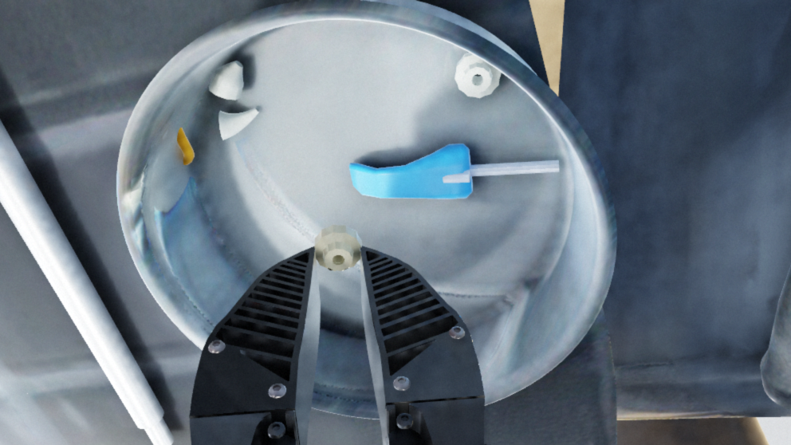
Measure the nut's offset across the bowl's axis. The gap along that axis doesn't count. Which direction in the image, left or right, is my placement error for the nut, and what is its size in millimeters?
Left, 7.0 mm
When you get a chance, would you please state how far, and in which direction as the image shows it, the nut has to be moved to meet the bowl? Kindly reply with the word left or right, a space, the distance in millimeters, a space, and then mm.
right 7.0 mm
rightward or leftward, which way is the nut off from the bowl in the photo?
leftward
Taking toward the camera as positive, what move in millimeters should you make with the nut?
-5.9 mm
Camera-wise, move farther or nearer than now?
Farther
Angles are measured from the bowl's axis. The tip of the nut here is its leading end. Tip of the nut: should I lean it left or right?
Right.
